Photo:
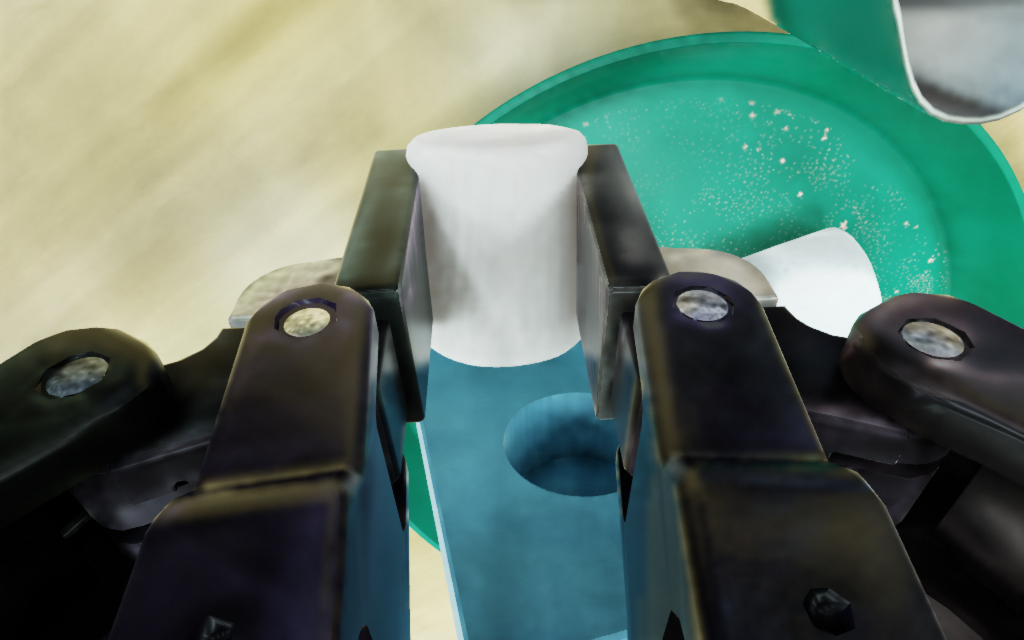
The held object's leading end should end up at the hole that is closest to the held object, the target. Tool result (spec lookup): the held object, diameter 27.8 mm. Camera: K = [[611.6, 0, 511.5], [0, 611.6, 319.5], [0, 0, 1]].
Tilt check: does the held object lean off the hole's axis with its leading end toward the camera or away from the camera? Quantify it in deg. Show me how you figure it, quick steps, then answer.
If it were straight, the held object would be seen about 59° from end-on
It's seen about 64° from end-on
Its back end leans 64 - 59 = 5° away from the camera, so its leading end points toward the camera
=> toward, 5°
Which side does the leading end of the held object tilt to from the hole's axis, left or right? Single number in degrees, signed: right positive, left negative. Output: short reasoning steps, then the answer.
Leading end at [505, 332]
30 mm back along its center line: [497, 150]
If it were straight, that would be at [496, 154]
The difference has a component of 0.7 px left
At about 6.81 px/mm, that's 0.7 / 6.81 = 0.1 mm
Its back end leans asin(0.1 / 30) = 0° that way
=> 0
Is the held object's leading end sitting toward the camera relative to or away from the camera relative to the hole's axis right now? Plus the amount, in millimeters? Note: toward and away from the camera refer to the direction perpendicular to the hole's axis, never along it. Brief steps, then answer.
Leading end at [505, 332], hole at [579, 439]
Gap along the axis ≈ 31.1 mm
Pushed straight in, it lands at [511, 468]
Its miss has a component of 29.6 px toward the camera
Scale that way ≈ 3.46 px/mm
Offset = 29.6 / 3.46 = 8.6 mm
=> toward, 8.6 mm
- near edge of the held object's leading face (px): [499, 372]
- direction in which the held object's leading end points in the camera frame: [0.04, 0.91, 0.42]
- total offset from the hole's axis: 16.1 mm
